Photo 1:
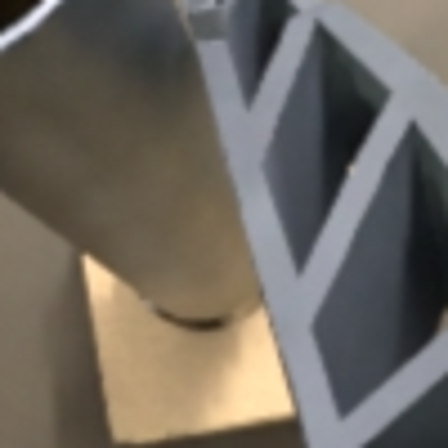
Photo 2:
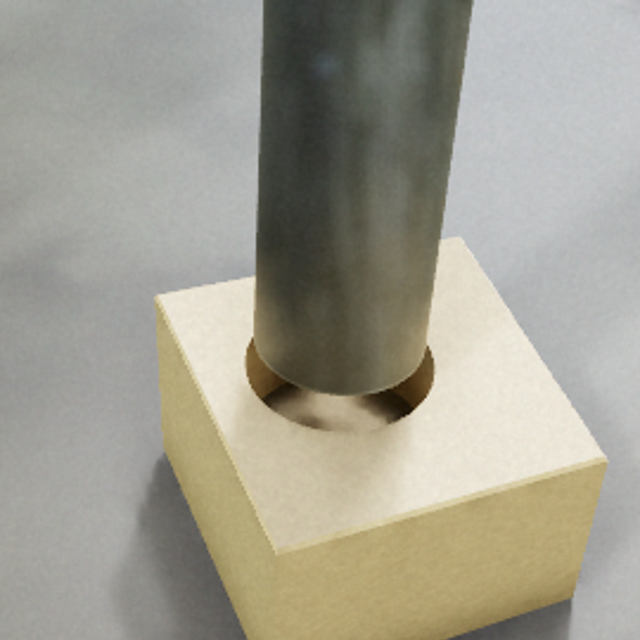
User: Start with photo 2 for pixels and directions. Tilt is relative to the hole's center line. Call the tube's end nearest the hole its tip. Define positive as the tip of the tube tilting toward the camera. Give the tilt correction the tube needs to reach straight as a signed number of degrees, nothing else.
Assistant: -2
